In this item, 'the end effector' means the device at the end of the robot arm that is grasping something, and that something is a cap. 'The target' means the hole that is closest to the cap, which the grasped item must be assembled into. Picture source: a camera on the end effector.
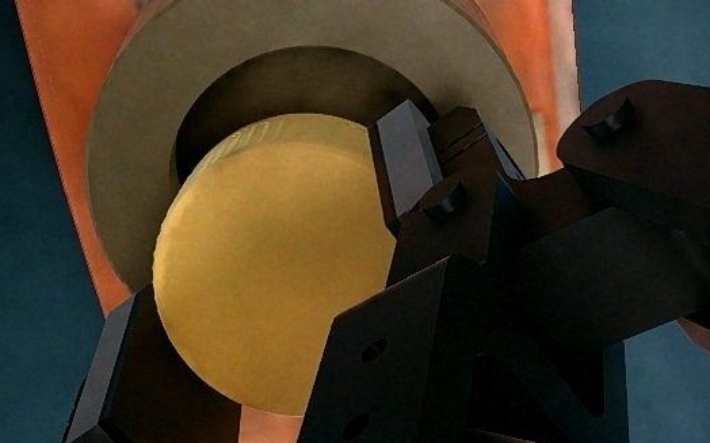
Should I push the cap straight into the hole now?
Not yet. Swing the cap's back end 4 deg right and 8 deg away from the camera, pivoting on its leading end. Move the cap 0.9 mm right and 8.5 mm toward the camera. Then guide it straight in.
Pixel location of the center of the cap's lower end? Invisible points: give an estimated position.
(307, 246)
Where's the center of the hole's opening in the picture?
(312, 184)
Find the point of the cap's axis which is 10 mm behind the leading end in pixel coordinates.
(302, 267)
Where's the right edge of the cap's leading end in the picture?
(443, 248)
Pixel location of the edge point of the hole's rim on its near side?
(312, 45)
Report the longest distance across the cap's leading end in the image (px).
271
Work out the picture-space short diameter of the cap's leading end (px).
257
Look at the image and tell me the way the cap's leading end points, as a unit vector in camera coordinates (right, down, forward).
[0.04, -0.25, 0.97]
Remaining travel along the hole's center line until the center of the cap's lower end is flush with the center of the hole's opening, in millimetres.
3.2 mm
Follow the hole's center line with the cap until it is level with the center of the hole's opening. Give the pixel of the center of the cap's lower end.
(307, 236)
